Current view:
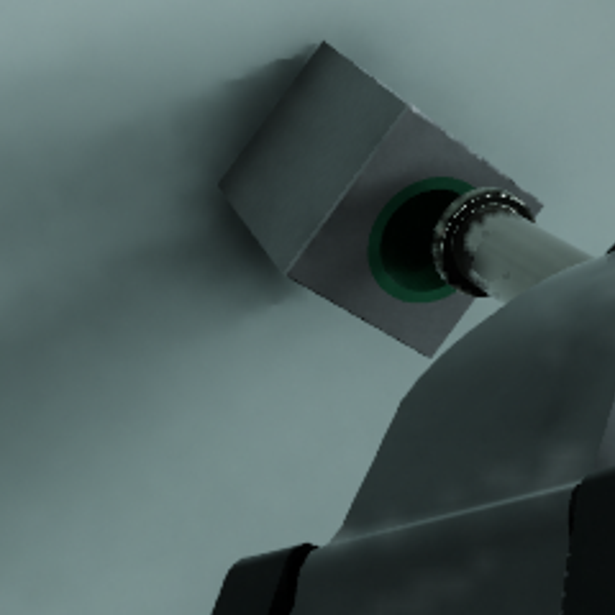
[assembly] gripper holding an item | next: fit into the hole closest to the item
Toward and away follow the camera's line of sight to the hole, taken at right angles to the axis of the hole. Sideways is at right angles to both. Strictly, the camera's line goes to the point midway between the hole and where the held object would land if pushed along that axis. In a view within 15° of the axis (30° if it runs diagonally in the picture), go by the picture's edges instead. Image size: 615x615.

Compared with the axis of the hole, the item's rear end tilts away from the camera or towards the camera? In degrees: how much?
Towards, 6 deg
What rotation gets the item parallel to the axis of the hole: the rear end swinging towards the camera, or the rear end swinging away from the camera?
Away
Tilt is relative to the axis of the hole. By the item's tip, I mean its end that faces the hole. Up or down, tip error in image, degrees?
Down 5°
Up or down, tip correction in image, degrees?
Up 5°
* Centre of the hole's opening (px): x=431, y=240
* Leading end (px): x=481, y=240
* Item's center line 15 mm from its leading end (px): x=527, y=269
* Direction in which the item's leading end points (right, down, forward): [-0.44, -0.21, 0.88]
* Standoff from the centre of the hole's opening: 15.6 mm
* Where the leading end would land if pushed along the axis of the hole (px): x=438, y=202
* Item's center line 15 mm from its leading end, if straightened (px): x=528, y=281
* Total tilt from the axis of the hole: 7 deg
